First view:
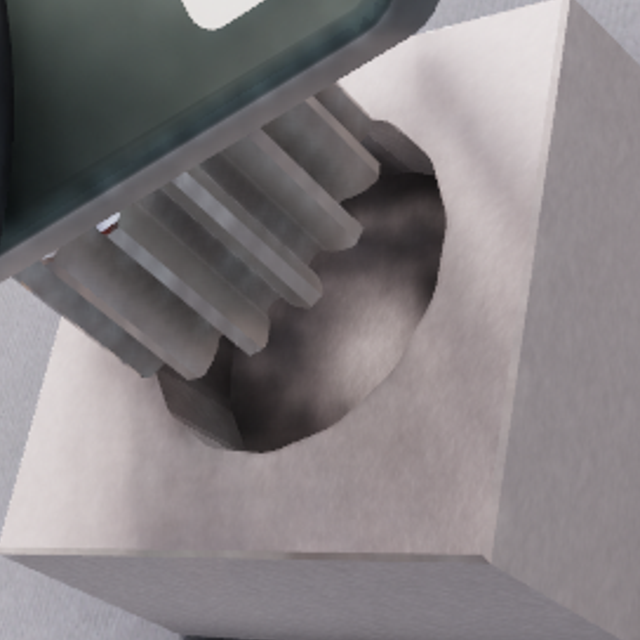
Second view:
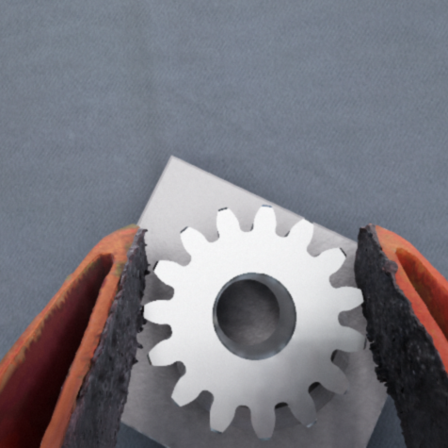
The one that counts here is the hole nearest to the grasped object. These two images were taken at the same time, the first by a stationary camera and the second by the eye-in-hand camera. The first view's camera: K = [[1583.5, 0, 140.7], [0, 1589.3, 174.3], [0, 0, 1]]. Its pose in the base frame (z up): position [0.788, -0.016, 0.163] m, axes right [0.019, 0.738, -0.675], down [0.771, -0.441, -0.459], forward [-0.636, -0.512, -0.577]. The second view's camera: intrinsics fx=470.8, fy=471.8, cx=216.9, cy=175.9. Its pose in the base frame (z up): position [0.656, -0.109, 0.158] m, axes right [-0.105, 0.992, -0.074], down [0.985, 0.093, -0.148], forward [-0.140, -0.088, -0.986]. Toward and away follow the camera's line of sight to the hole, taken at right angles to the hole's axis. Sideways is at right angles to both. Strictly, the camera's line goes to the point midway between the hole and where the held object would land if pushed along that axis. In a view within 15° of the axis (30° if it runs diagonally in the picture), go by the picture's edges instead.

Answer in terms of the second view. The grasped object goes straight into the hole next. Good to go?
Not yet. Swing the grasped object's rear end 3.4° left and 6.0° down in the image, pivoting on its leading end. Shift the grasped object 3.0 mm right and 6.8 mm down in the image. Then slide it straight in.
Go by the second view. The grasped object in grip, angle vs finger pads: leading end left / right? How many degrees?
left, 0.1°
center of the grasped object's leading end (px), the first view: (233, 227)
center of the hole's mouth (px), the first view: (289, 277)
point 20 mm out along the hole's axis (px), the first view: (178, 201)
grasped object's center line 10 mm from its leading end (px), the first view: (181, 181)
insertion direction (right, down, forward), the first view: [0.68, 0.46, 0.58]
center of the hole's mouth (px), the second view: (260, 337)
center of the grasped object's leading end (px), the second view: (247, 311)
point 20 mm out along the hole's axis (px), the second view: (262, 355)
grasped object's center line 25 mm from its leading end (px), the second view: (254, 315)
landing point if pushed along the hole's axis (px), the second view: (248, 308)
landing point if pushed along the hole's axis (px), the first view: (261, 247)
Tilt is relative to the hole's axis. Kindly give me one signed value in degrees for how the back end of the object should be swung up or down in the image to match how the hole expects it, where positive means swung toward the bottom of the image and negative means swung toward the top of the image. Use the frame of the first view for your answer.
+6.1°
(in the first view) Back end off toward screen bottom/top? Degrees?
Toward screen top, 6.1°
